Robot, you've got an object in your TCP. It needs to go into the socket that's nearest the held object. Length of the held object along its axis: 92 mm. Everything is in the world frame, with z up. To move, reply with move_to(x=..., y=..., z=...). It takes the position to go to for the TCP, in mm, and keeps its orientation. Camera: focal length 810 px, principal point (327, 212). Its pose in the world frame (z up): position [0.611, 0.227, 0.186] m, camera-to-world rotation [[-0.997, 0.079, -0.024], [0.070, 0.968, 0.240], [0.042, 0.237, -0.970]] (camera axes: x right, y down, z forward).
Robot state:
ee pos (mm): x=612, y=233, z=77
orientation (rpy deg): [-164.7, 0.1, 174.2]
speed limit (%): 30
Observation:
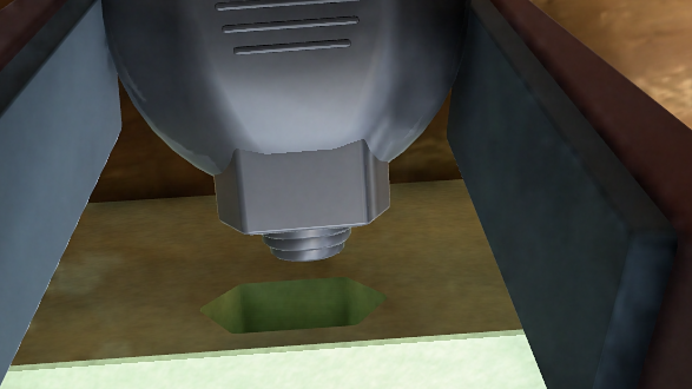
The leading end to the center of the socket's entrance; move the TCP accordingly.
move_to(x=615, y=242, z=71)

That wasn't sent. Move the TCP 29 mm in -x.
move_to(x=583, y=233, z=77)
